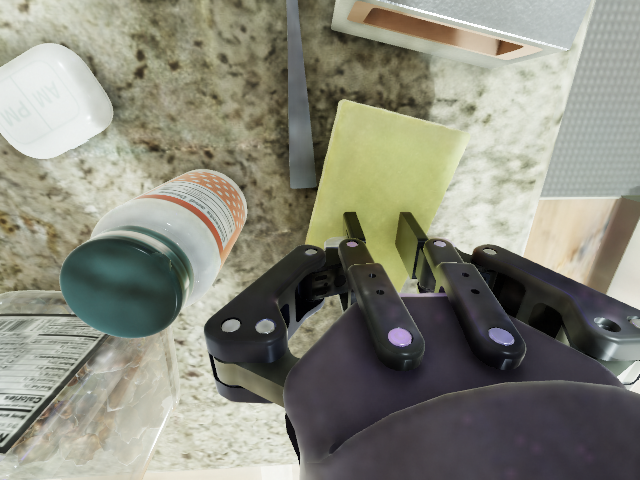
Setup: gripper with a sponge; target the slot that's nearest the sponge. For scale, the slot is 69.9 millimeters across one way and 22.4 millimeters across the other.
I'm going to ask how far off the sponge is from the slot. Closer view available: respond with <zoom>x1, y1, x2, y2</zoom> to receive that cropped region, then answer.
<zoom>250, 0, 590, 340</zoom>
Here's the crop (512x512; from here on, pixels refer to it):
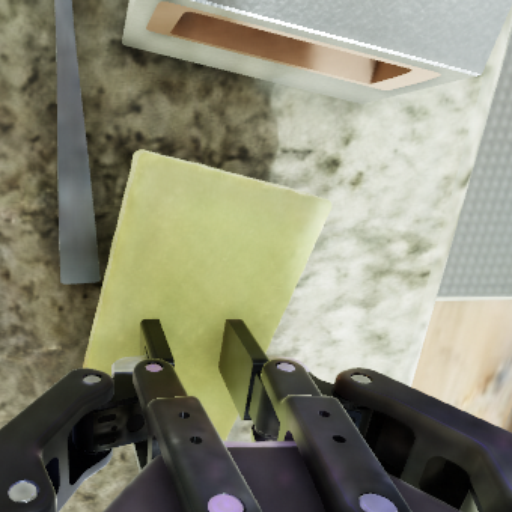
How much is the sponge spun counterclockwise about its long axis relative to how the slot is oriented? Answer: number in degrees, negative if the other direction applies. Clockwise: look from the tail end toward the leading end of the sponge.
+1.4
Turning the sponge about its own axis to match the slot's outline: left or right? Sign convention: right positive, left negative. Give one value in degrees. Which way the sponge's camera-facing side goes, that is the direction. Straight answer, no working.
+1.4
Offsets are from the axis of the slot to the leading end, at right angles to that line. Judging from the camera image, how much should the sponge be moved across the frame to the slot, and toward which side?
5.9 mm toward the right
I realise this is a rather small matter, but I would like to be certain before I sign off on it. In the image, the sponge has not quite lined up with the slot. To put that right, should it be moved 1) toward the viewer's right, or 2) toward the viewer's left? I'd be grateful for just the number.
1
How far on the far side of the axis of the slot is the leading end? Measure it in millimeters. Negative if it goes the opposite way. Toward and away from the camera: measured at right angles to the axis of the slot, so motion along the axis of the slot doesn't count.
+4.6
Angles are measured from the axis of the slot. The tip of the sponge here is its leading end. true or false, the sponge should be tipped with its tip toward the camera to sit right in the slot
false
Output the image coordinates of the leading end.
x=233, y=173
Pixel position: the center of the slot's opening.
x=287, y=51
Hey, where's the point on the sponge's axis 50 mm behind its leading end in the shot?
x=187, y=306
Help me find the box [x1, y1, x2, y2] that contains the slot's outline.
[169, 9, 417, 84]
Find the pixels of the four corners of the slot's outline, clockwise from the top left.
x=184, y=9, x=417, y=70, x=370, y=84, x=169, y=33
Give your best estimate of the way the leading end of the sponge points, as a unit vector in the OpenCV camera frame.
[0.23, -0.86, -0.46]
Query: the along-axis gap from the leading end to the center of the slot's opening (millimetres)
35.5 mm
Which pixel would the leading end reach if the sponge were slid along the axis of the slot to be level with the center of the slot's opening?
x=267, y=52
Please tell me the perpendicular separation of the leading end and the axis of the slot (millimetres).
7.5 mm
